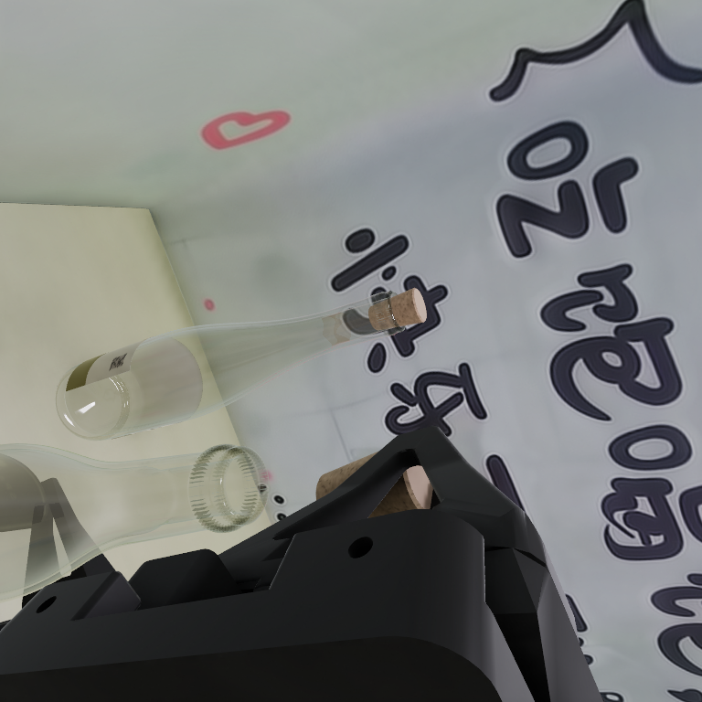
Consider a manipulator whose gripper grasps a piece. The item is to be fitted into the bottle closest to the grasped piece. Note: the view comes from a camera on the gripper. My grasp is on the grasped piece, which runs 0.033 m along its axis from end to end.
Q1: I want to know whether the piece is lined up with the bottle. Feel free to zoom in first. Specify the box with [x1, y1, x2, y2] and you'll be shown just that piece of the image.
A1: [120, 320, 450, 650]
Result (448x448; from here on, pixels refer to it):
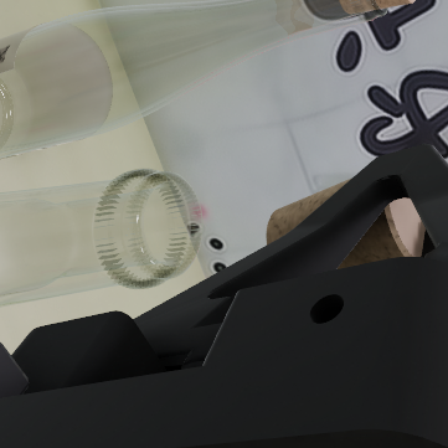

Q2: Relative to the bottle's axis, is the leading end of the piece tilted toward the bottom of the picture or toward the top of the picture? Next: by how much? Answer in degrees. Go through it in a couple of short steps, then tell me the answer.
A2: Leading end at (284, 244)
30 mm back along its center line: (394, 214)
If it were straight, that would be at (398, 230)
The difference has a component of 15.9 px toward the top of the picture
At about 4.66 px/mm, that's 15.9 / 4.66 = 3.4 mm
Its tail end leans asin(3.4 / 30) = 7° that way, so its leading end points toward the bottom of the picture
Answer: 7° down

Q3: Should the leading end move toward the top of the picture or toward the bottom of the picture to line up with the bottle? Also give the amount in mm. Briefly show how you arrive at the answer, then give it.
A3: Leading end at (284, 244), bottle at (173, 222)
Gap along the axis ≈ 33.9 mm
Pushed straight in, it lands at (175, 257)
Its miss has a component of 34.4 px toward the bottom of the picture
Scale that way ≈ 3.88 px/mm
Offset = 34.4 / 3.88 = 8.9 mm
Answer: 8.9 mm up

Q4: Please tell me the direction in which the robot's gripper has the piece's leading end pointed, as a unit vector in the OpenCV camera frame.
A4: [-0.85, 0.35, 0.40]

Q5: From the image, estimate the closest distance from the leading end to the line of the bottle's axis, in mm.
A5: 8.9
